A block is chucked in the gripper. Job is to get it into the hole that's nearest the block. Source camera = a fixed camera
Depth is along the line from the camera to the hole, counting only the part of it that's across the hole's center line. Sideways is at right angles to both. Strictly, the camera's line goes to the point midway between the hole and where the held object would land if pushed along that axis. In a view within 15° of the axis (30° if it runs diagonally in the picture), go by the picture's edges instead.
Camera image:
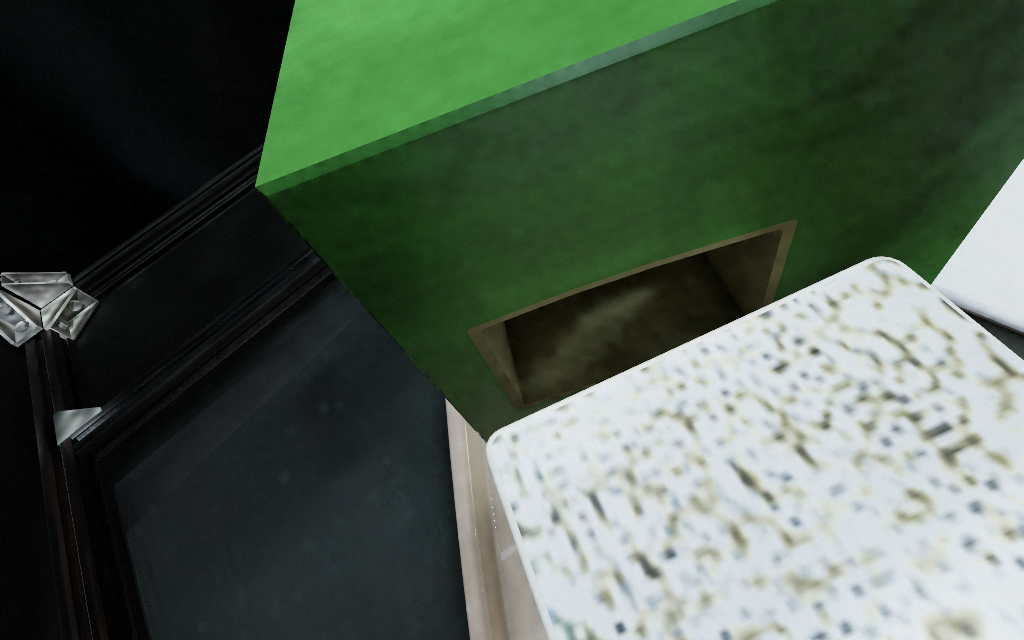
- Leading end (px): (677, 395)
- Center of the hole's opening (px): (632, 329)
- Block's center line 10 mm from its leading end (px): (741, 492)
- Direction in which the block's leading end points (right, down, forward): [-0.34, -0.74, 0.58]
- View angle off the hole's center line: 59°
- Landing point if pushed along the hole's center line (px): (623, 281)
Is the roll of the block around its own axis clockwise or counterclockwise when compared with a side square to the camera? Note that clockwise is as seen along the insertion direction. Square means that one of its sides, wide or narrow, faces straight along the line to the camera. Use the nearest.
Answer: Clockwise
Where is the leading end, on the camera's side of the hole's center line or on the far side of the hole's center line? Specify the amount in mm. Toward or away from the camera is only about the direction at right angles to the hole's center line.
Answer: 11 mm to the camera's side
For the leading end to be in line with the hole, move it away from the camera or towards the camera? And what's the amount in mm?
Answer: 11 mm away
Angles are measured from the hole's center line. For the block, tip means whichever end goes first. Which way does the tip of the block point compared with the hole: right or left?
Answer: Left
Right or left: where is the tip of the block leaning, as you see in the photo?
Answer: left
